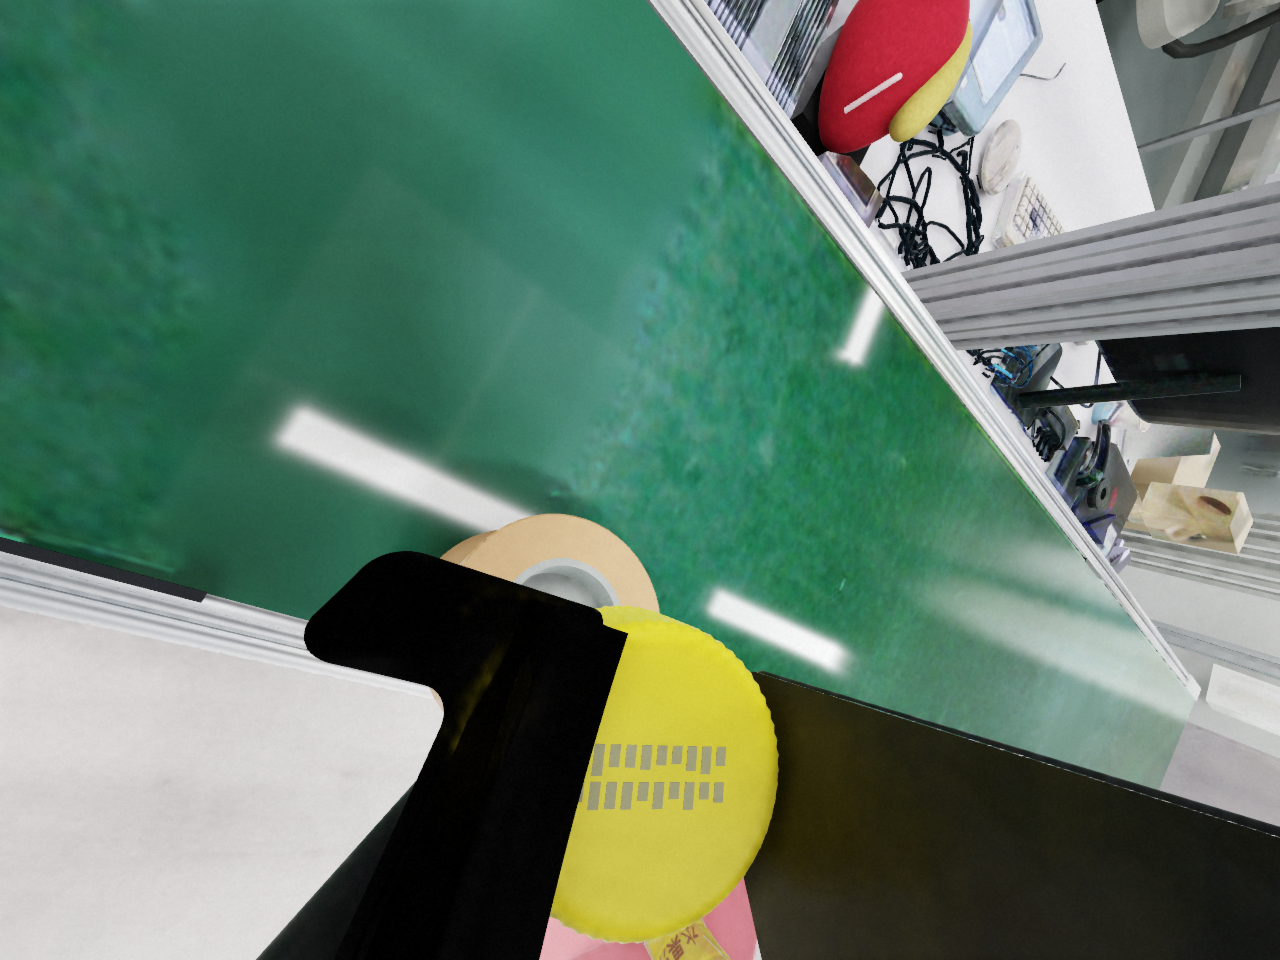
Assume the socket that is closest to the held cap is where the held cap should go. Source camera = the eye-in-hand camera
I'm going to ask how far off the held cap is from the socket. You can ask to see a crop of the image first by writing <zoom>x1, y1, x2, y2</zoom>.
<zoom>200, 260, 900, 960</zoom>
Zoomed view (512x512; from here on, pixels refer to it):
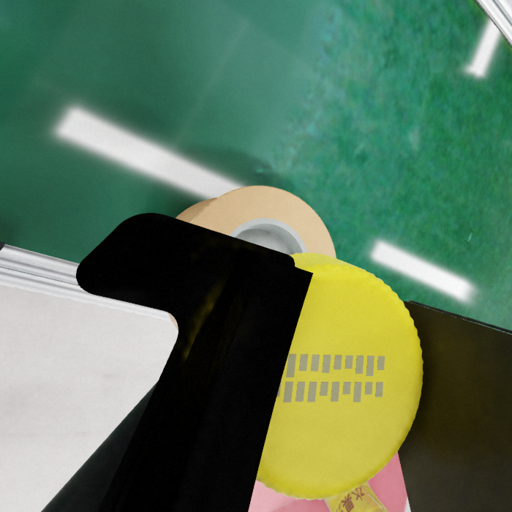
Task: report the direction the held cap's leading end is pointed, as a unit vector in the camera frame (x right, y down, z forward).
[-0.26, 0.18, 0.95]
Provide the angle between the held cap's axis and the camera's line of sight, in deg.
21 deg
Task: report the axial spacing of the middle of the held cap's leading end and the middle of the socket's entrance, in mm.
61.4 mm
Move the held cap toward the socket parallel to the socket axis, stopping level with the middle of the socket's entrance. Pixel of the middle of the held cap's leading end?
(221, 321)
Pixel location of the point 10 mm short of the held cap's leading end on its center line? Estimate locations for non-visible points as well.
(316, 353)
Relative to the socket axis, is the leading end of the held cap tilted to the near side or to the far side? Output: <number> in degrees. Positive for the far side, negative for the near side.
16
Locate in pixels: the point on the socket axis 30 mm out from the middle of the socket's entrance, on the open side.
(301, 258)
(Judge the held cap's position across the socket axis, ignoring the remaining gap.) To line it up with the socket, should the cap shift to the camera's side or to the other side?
the other side
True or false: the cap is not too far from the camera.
True
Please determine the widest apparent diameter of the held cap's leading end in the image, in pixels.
177 px
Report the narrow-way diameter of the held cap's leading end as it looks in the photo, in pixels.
154 px
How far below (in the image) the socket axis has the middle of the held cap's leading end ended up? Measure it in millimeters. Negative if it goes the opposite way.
17.4
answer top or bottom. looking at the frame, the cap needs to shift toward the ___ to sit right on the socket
top
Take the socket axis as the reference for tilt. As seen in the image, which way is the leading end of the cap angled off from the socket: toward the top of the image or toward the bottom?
top
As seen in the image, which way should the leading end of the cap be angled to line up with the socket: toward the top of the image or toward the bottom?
bottom
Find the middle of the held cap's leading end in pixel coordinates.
(303, 334)
